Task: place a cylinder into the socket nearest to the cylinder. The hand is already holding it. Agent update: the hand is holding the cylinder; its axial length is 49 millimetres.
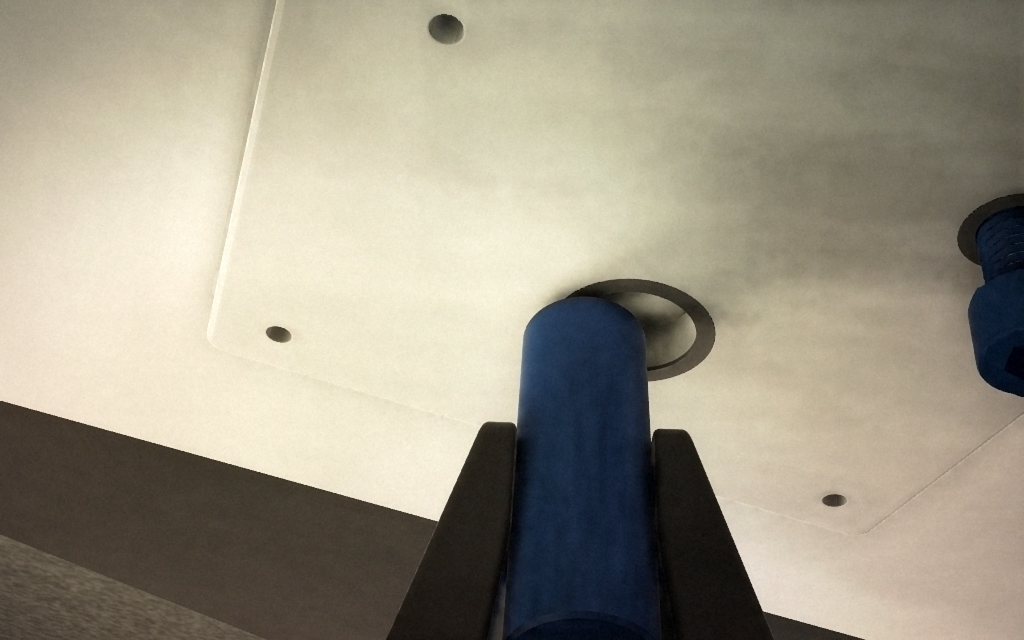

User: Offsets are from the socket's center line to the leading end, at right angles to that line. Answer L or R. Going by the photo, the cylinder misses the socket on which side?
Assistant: L
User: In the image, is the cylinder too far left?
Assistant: Yes
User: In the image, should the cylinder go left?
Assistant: No
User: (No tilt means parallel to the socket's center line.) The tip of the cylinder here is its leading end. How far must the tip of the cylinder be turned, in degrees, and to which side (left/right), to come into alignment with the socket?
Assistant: 4 degrees, right
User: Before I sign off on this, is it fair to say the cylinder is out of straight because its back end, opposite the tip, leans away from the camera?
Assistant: No
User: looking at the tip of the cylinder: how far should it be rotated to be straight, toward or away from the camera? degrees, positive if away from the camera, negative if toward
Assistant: -10°
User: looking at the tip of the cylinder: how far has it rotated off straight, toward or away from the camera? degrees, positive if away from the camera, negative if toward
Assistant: +10°
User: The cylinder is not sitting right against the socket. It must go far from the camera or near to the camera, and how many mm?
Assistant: Far from the camera, by 1 mm.
